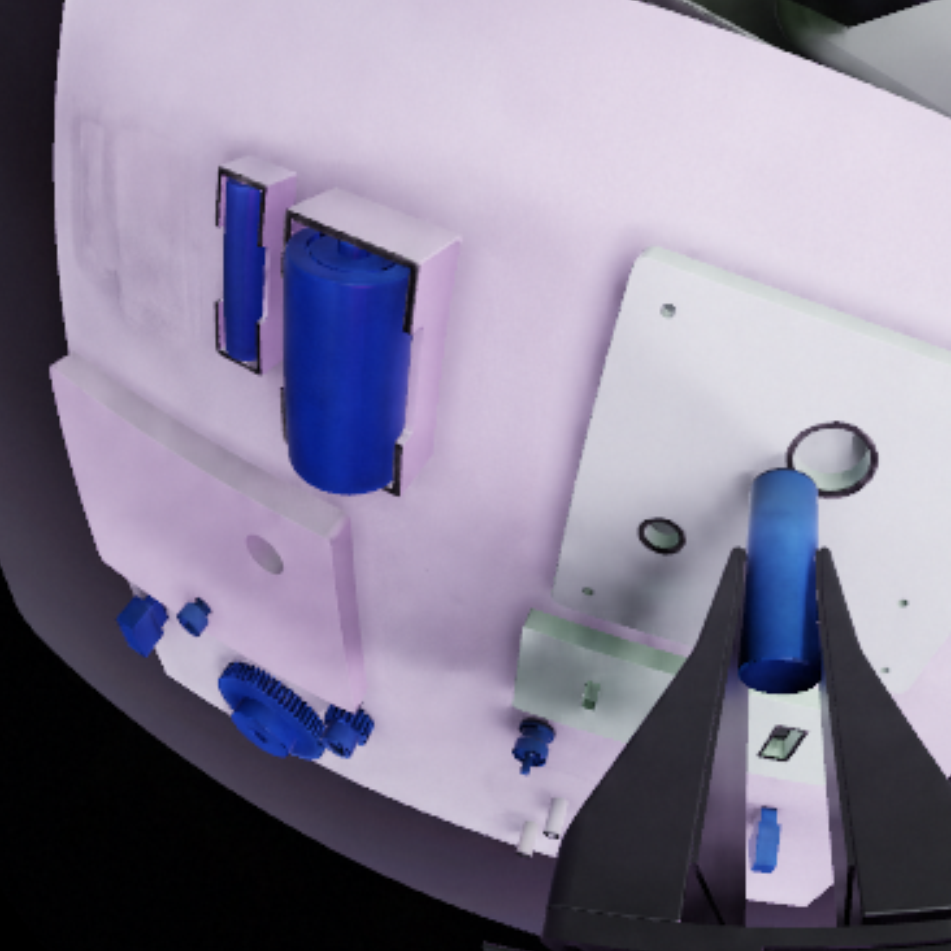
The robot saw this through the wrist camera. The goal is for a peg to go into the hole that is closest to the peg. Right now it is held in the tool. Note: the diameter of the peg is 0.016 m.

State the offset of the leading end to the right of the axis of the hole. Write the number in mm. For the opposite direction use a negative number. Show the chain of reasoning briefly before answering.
Leading end at [784, 489], hole at [832, 461]
Gap along the axis ≈ 2.4 mm
Pushed straight in, it lands at [784, 483]
Its miss has a component of 47.9 px to the left
Scale that way ≈ 4.24 px/mm
Offset = 47.9 / 4.24 = 11.3 mm
Final answer: -11.3

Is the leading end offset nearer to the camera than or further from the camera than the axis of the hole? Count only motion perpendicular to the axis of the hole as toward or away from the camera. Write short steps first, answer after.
Leading end at [784, 489], hole at [832, 461]
Gap along the axis ≈ 2.4 mm
Pushed straight in, it lands at [784, 483]
Its miss has a component of 23.0 px further from the camera
Scale that way ≈ 3.43 px/mm
Offset = 23.0 / 3.43 = 6.7 mm
Final answer: further

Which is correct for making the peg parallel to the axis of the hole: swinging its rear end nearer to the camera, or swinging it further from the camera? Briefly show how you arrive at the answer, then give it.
If it were straight, the peg would be seen about 37° from end-on
It's seen about 47° from end-on
Its rear end leans 47 - 37 = 10° further from the camera, so its leading end points nearer to the camera
Final answer: nearer

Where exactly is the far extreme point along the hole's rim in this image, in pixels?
[831, 492]

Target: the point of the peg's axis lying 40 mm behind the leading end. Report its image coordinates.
[780, 634]

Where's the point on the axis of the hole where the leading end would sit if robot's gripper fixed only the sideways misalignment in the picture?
[832, 466]
